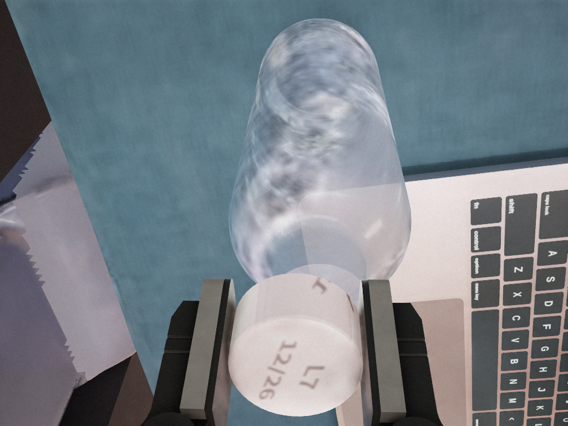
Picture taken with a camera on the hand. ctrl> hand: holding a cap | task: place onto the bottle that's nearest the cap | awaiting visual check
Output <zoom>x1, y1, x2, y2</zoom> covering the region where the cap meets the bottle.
<zoom>170, 166, 430, 426</zoom>
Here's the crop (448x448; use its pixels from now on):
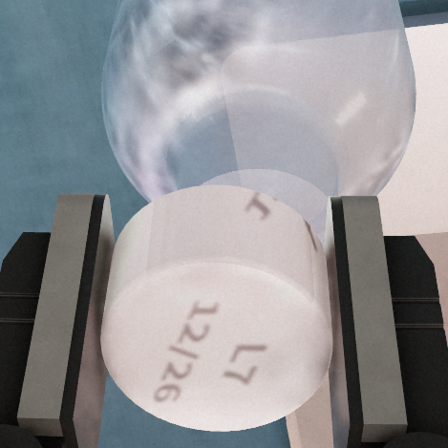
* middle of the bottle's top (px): (257, 234)
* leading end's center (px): (219, 271)
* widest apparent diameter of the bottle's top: 167 px
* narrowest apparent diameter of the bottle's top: 124 px
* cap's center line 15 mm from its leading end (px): (215, 343)
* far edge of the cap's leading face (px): (217, 351)
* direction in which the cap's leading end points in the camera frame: [0.05, -0.50, 0.86]
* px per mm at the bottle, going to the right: 6.5
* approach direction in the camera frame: [0.05, -0.56, 0.83]
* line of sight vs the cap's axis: 40 deg
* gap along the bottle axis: 8 mm
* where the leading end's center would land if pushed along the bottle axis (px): (221, 235)
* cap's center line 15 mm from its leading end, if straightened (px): (215, 348)
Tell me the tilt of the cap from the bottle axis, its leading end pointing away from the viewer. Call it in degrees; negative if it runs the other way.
4
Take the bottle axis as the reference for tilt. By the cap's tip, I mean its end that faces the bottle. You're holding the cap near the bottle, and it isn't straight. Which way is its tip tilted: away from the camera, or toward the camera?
away
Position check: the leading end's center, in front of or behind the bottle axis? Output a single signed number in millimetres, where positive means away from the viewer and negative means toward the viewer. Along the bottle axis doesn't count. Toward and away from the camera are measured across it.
0
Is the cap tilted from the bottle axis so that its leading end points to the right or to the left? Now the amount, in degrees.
0 deg
